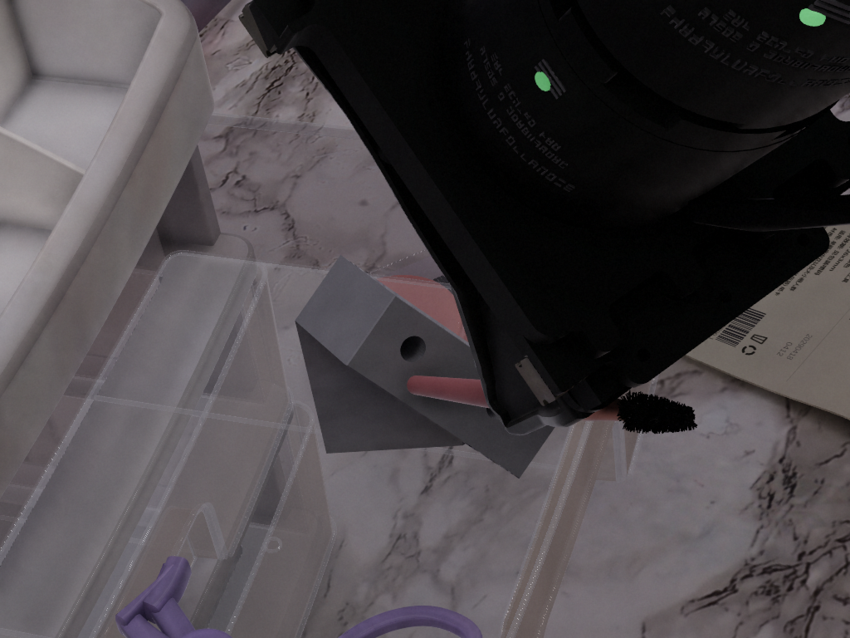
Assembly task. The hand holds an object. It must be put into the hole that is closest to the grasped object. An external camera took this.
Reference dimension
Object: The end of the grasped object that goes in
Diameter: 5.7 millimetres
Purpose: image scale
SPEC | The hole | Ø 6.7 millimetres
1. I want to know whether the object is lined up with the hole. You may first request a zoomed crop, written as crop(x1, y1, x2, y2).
crop(340, 300, 510, 470)
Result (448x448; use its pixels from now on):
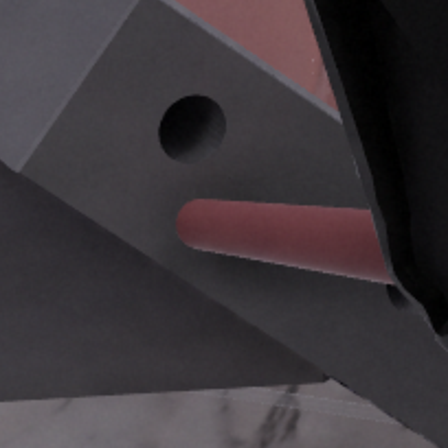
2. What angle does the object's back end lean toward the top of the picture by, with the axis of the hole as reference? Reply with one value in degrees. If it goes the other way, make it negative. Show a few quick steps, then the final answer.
Leading end at (194, 223)
30 mm back along its center line: (350, 242)
If it were straight, that would be at (318, 325)
The difference has a component of 75.2 px toward the top of the picture
At about 10.67 px/mm, that's 75.2 / 10.67 = 7.0 mm
Its back end leans asin(7.0 / 30) = 13° that way, so its leading end points toward the bottom of the picture
Answer: +13
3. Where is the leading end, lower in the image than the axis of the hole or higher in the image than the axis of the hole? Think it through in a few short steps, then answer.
Leading end at (194, 223), hole at (192, 129)
Gap along the axis ≈ 3.0 mm
Pushed straight in, it lands at (183, 213)
Its miss has a component of 83.2 px toward the bottom of the picture
Scale that way ≈ 10.14 px/mm
Offset = 83.2 / 10.14 = 8.2 mm
Answer: Lower
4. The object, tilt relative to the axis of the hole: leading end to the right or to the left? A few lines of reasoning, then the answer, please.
Leading end at (194, 223)
30 mm back along its center line: (350, 242)
If it were straight, that would be at (318, 325)
The difference has a component of 36.4 px to the right
At about 10.58 px/mm, that's 36.4 / 10.58 = 3.4 mm
Its back end leans asin(3.4 / 30) = 7° that way, so its leading end points to the left
Answer: Left
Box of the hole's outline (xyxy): [158, 95, 225, 163]
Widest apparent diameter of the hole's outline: 72 px
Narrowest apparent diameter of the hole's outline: 63 px
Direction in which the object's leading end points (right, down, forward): [-0.46, -0.03, 0.89]
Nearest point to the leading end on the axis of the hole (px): (204, 138)
